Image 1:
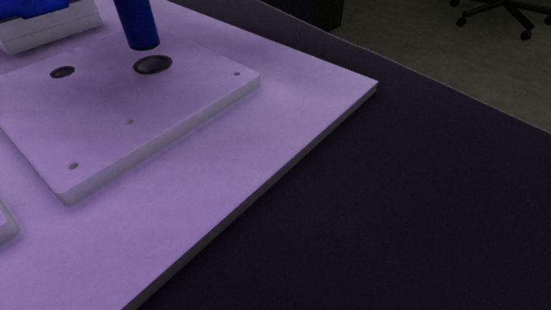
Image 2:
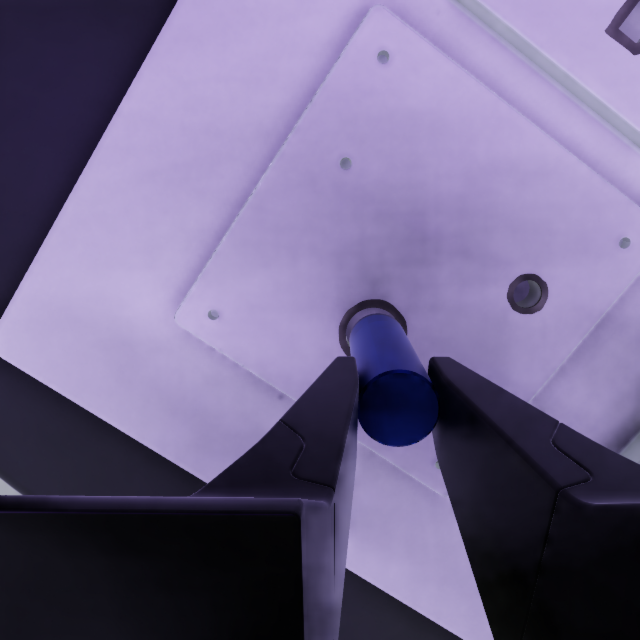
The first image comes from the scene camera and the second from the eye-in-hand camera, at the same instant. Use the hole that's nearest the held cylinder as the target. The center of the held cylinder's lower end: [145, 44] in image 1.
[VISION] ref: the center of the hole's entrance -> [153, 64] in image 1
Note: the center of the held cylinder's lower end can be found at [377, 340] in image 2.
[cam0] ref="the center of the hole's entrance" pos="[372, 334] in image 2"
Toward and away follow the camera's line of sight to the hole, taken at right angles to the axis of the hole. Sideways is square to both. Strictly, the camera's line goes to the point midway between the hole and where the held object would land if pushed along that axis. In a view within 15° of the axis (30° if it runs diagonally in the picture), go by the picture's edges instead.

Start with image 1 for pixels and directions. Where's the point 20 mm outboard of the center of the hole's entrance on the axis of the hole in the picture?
[141, 29]
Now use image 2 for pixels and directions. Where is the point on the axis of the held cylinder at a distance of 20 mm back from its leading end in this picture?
[383, 361]
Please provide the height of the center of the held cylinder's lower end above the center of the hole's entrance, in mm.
13
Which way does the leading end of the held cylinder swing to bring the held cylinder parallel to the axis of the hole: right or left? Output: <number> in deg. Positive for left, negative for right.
+1
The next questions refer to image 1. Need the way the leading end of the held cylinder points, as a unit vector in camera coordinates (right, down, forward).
[-0.01, 0.70, 0.71]
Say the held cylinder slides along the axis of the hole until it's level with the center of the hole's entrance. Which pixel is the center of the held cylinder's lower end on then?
[151, 65]
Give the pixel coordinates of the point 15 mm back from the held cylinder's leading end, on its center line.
[136, 16]
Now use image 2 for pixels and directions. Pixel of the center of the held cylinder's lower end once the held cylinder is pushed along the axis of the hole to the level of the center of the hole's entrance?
[373, 329]
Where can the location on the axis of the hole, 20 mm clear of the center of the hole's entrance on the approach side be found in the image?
[379, 352]
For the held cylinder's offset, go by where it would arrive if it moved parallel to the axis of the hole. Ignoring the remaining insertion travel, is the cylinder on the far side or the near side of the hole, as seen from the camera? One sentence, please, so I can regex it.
It is on the near side.
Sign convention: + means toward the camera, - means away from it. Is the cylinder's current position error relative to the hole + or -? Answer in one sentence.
The error is +.
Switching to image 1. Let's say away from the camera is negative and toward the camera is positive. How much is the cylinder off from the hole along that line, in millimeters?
+1 mm
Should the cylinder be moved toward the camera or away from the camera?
away from the camera
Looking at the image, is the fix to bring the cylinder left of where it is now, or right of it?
The fix is to bring it right.
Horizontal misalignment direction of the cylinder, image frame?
left
